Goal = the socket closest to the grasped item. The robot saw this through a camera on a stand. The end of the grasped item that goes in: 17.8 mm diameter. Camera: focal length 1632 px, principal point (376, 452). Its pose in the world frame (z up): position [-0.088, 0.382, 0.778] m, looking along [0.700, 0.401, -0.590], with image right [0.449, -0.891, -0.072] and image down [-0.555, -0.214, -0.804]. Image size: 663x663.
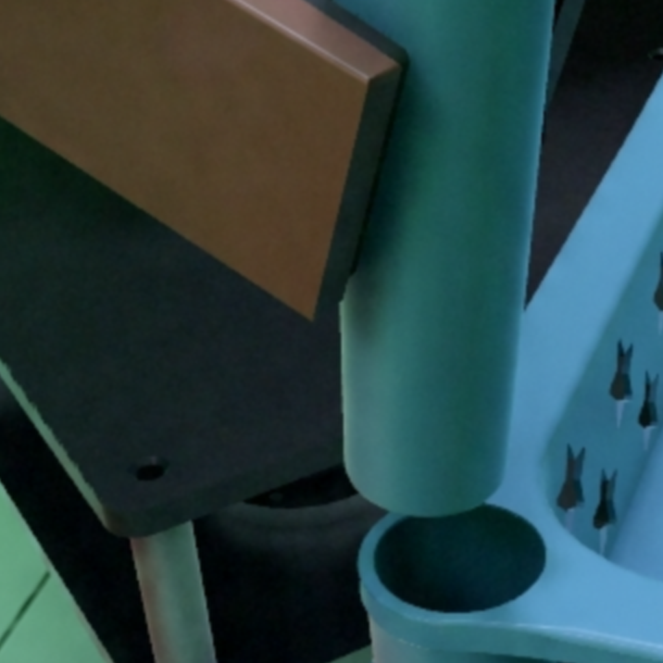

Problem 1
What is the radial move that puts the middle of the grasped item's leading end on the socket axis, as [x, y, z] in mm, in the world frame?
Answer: [2.1, -2.5, 0.0]
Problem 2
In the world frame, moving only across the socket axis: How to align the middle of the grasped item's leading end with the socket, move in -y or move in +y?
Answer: -y
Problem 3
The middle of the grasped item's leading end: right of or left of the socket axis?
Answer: Left
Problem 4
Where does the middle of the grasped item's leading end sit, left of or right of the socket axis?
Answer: Left
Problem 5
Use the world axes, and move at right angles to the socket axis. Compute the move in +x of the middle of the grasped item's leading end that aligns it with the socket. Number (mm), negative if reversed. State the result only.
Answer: 2
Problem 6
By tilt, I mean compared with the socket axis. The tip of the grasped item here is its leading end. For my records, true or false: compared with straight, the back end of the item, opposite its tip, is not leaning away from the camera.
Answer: True
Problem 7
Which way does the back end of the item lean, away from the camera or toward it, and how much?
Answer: Toward the camera, 4 degrees.
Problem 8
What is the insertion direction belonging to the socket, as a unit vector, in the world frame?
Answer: [0.00, 0.00, -1.00]
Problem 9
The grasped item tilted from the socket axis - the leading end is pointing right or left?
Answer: Left
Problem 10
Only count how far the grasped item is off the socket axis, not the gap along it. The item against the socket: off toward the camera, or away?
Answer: toward the camera
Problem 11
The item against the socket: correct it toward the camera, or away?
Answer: away
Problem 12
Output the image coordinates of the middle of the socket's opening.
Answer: (459, 553)
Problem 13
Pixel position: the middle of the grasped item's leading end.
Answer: (425, 469)
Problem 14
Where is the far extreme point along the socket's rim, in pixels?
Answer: (455, 500)
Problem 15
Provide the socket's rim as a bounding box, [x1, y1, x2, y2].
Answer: [373, 501, 545, 611]
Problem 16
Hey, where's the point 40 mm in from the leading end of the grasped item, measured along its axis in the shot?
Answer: (437, 140)
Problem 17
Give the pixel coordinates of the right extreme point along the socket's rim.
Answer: (546, 548)
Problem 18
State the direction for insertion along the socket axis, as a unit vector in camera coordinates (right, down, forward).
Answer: [0.07, 0.80, 0.59]
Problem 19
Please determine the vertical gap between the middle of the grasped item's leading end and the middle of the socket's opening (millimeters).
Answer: 13 mm
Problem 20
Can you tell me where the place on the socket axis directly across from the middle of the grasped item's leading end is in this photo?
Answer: (454, 463)
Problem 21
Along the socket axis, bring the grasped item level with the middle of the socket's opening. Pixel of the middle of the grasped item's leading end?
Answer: (431, 559)
